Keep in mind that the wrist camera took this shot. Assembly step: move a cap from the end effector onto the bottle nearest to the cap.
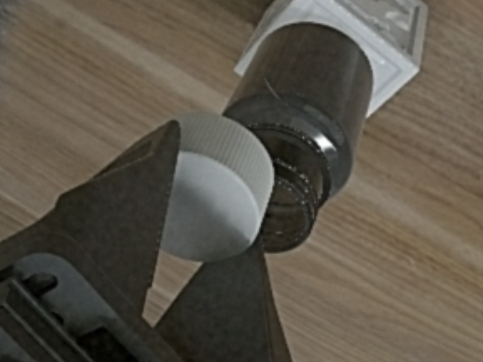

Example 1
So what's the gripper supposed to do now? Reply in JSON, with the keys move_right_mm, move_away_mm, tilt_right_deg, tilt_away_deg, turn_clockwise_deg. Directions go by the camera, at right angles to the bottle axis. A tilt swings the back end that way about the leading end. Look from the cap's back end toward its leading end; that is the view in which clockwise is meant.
{"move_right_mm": 18.3, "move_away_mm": 13.4, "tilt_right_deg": -3, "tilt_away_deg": 5, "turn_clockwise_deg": 0}
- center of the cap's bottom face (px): x=207, y=168
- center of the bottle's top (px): x=256, y=215
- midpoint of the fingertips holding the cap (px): x=201, y=191
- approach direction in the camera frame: [0.36, -0.58, 0.73]
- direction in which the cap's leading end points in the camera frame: [0.30, -0.53, 0.79]
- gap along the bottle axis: 4.2 mm
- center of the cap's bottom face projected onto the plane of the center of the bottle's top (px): x=212, y=159
